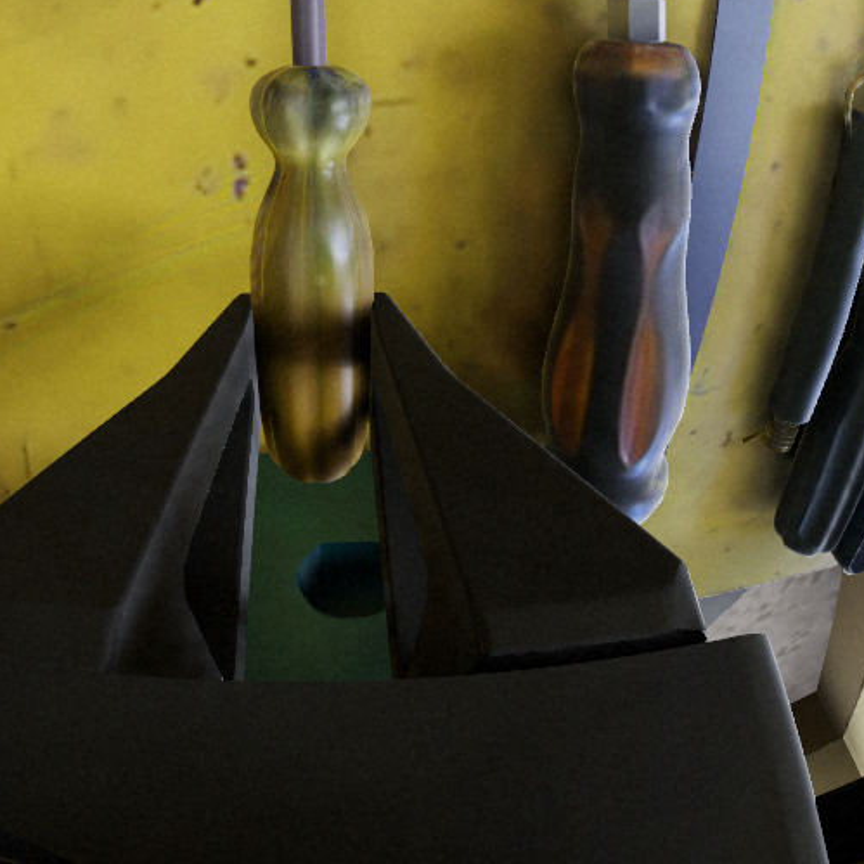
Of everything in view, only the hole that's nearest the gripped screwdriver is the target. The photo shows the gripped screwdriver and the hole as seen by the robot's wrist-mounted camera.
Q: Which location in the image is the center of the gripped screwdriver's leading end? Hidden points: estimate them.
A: [317, 466]

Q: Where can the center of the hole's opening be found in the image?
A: [350, 575]

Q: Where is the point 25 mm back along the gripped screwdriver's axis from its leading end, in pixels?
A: [311, 348]

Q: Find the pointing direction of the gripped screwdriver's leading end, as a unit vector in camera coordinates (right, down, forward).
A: [0.01, 0.90, 0.44]

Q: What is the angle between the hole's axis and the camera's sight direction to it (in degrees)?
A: 40

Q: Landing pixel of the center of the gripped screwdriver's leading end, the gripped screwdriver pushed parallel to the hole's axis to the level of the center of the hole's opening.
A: [323, 567]

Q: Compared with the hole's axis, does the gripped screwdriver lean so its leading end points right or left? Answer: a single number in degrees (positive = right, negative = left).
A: 0

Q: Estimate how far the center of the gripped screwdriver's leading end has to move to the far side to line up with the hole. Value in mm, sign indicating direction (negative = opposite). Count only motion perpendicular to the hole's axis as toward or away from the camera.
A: -2.8

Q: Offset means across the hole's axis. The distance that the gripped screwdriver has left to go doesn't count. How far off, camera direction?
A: 2.8 mm too far from the camera.

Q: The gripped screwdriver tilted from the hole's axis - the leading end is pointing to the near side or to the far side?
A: Near side

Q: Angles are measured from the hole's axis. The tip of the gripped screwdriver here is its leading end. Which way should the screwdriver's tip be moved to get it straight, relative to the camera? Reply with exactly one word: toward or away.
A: away

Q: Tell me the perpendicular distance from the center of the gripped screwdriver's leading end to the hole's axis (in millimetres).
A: 6.3
